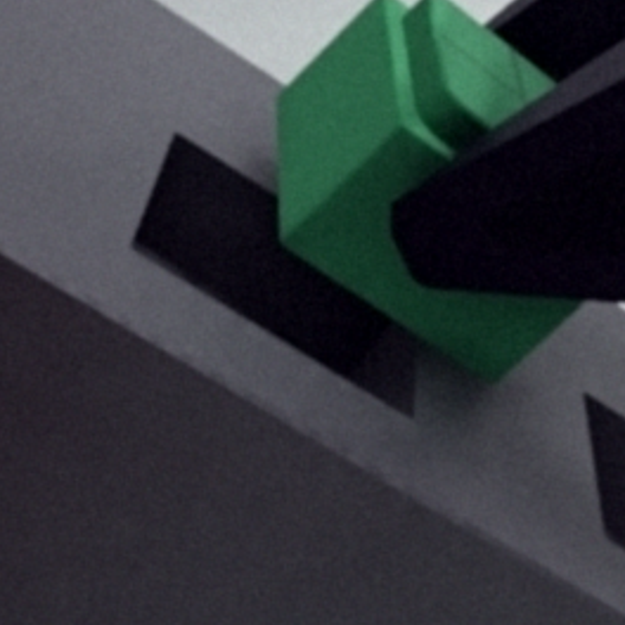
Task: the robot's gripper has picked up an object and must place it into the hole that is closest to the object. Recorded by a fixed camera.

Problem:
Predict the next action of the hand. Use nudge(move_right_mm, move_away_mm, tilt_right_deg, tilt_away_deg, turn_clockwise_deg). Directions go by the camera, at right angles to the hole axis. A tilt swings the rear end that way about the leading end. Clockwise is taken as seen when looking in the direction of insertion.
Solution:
nudge(-6.4, -15.2, -8, 3, 11)
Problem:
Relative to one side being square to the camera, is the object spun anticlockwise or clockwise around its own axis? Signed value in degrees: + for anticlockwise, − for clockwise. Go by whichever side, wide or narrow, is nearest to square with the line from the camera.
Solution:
27
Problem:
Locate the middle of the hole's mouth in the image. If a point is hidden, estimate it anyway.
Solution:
[288, 268]
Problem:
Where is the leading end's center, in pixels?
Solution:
[383, 237]
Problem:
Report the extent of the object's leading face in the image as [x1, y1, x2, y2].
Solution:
[274, 94, 496, 388]
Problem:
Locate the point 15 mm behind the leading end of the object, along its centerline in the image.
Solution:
[470, 153]
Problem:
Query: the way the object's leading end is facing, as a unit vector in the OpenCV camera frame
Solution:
[-0.70, 0.64, 0.30]
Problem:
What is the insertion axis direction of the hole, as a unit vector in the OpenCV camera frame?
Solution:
[-0.60, 0.75, 0.26]
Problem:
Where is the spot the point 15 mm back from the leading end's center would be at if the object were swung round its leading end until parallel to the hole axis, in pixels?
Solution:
[458, 139]
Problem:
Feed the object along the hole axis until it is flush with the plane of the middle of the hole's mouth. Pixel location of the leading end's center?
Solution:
[364, 262]
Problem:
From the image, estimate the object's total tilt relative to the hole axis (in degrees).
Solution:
9°
